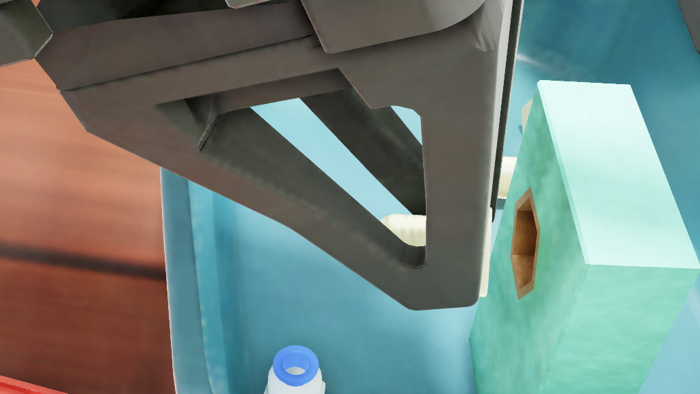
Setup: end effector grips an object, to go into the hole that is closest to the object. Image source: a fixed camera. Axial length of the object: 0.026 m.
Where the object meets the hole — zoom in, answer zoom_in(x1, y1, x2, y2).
zoom_in(460, 174, 680, 394)
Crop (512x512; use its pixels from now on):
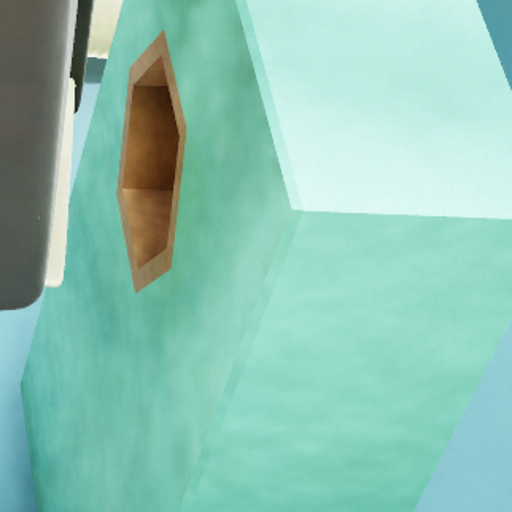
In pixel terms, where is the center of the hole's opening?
(149, 163)
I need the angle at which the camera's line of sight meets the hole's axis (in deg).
76 deg
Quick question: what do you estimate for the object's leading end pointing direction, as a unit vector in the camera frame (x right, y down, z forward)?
[0.99, 0.06, -0.14]
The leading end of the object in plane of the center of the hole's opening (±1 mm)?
no
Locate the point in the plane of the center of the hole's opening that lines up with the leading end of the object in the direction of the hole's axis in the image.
(180, 188)
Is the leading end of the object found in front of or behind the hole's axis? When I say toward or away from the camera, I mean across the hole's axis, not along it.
in front
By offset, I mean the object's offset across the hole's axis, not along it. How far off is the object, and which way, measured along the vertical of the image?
2 mm toward the bottom
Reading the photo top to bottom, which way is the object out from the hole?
Toward the bottom
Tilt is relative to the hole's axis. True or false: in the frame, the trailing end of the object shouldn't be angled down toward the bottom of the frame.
False
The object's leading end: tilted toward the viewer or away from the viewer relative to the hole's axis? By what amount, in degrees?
toward, 12 deg
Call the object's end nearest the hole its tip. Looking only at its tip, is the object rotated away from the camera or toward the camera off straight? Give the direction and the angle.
Toward the camera, 12°
